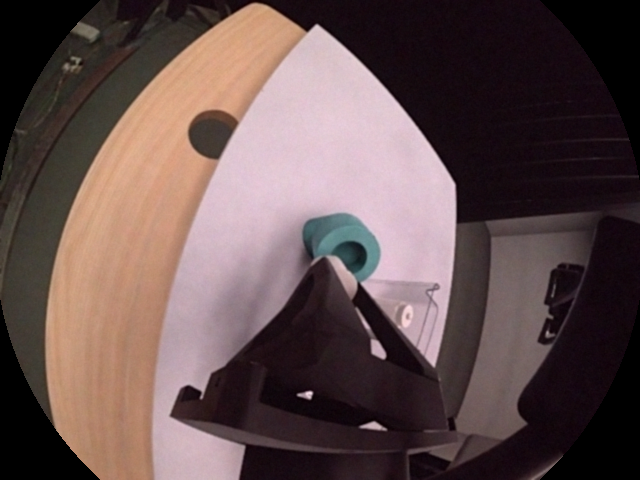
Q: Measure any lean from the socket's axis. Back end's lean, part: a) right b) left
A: a
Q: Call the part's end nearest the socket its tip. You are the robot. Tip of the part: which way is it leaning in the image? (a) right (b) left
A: b
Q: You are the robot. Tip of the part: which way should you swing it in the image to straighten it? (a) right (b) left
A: a
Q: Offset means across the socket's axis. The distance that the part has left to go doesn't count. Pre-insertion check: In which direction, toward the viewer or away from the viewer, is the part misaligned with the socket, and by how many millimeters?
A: Away from the viewer, 1.6 mm
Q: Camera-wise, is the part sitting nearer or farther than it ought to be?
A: farther
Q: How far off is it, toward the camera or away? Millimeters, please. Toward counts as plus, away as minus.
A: -1.6 mm
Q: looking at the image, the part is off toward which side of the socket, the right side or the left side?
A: the left side
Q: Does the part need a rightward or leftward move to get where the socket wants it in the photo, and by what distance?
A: Rightward, 17.3 mm
